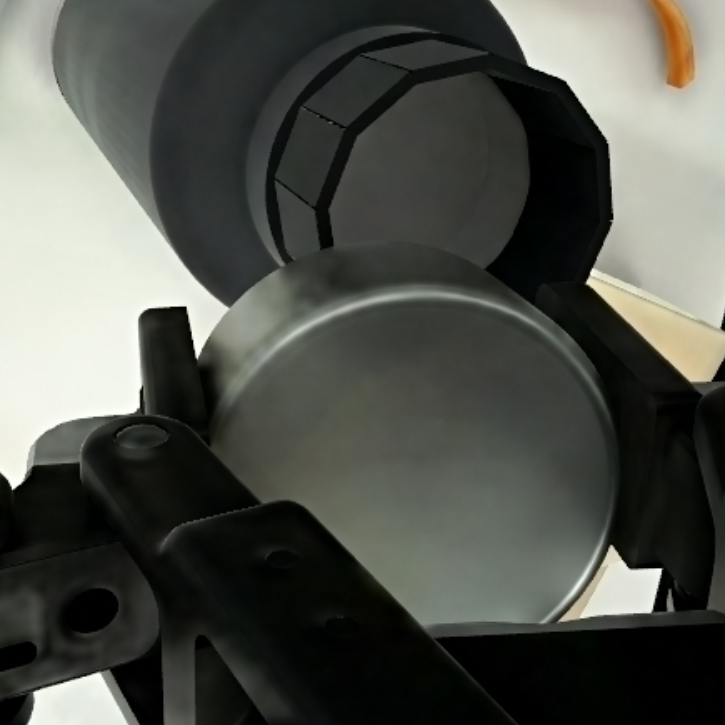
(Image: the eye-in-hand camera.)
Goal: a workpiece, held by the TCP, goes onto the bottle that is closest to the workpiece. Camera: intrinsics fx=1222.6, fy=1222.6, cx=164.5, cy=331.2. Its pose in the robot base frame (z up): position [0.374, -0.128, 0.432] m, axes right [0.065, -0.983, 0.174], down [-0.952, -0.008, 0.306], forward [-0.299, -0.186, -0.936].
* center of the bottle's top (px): [468, 215]
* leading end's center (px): [372, 426]
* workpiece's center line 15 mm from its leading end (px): [394, 468]
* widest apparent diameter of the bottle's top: 321 px
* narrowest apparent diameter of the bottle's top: 281 px
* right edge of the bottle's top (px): [614, 209]
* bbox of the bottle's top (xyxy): [316, 55, 613, 362]
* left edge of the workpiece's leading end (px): [182, 429]
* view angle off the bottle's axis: 27.0 degrees
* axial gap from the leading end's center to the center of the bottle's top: 14.4 mm
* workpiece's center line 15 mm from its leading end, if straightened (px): [413, 473]
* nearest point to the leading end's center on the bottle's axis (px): [514, 239]
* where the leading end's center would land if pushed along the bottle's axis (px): [338, 388]
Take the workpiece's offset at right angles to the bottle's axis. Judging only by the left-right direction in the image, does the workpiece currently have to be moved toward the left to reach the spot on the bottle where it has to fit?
No
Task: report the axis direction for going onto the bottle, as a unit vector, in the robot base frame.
[0.00, 0.00, -1.00]
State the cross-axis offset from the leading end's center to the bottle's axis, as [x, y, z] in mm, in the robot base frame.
[25.6, -16.0, 0.0]
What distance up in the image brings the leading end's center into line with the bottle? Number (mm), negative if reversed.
+24.5
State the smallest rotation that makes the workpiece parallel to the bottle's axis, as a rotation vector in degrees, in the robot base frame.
[9, -2, 0]
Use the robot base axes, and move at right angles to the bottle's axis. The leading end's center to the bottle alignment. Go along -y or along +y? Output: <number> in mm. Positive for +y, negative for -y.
-16.0
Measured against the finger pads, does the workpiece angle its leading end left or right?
right
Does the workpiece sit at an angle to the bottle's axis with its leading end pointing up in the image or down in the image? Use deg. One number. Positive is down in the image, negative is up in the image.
+3.1
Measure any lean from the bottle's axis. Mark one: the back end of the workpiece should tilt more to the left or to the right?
right
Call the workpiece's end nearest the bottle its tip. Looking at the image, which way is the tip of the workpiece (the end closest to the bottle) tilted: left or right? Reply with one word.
right
